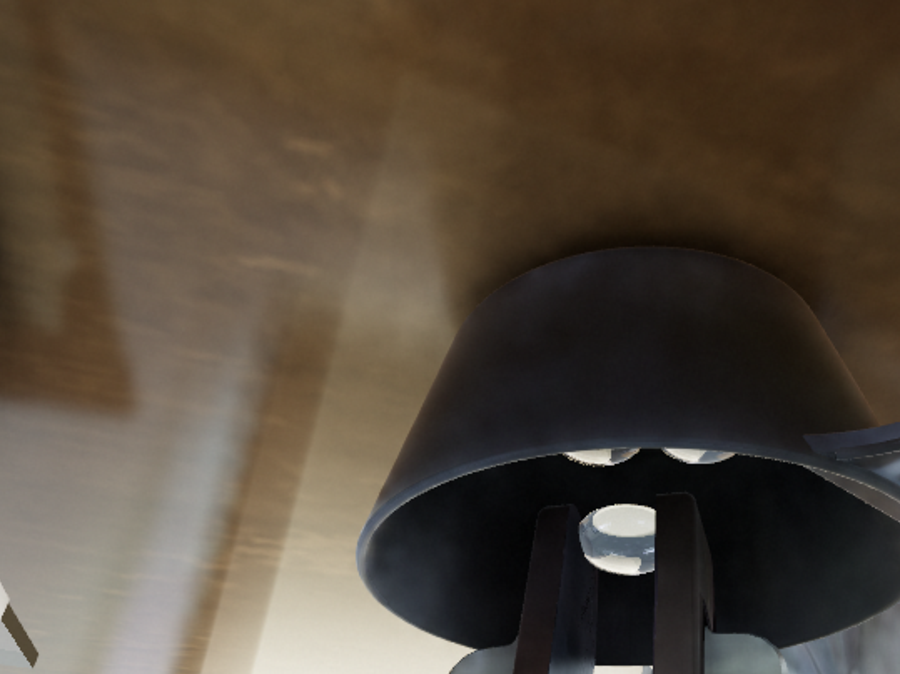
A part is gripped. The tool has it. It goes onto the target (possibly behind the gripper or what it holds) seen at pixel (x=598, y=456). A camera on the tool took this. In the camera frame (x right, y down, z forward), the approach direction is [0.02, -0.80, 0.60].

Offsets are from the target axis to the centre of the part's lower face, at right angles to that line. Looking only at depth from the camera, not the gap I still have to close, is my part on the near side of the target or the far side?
It's on the far side.
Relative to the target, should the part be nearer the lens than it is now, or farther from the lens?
Nearer
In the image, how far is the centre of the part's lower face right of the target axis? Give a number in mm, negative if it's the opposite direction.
5.4
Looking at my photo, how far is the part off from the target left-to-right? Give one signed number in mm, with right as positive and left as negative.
+5.4 mm
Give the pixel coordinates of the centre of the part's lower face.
[627, 521]
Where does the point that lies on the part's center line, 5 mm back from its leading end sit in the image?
[627, 546]
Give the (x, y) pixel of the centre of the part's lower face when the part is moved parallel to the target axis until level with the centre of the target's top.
[626, 461]
